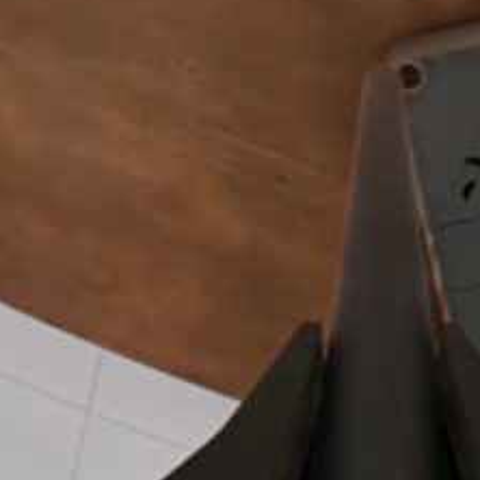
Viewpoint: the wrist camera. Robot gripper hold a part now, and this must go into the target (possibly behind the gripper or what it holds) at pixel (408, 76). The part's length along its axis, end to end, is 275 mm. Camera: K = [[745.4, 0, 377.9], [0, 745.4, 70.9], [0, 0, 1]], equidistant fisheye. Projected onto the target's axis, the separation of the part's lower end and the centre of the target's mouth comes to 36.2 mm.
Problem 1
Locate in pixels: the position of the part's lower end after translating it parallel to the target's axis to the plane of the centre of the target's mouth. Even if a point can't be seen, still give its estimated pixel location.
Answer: (380, 63)

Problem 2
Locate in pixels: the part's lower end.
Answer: (382, 77)

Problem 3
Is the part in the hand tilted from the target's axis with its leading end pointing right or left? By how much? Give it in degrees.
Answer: Right, 1.4 degrees

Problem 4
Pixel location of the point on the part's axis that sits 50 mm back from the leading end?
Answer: (382, 101)

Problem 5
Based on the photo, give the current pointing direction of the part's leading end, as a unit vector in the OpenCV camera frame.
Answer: [0.01, -0.17, 0.99]

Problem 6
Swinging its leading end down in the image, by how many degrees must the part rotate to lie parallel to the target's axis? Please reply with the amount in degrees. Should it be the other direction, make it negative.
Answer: -0.6

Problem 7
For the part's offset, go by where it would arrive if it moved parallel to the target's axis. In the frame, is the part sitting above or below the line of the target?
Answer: Above

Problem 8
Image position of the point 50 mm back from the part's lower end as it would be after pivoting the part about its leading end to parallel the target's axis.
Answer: (385, 102)

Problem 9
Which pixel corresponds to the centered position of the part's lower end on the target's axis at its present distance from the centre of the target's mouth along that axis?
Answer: (413, 92)
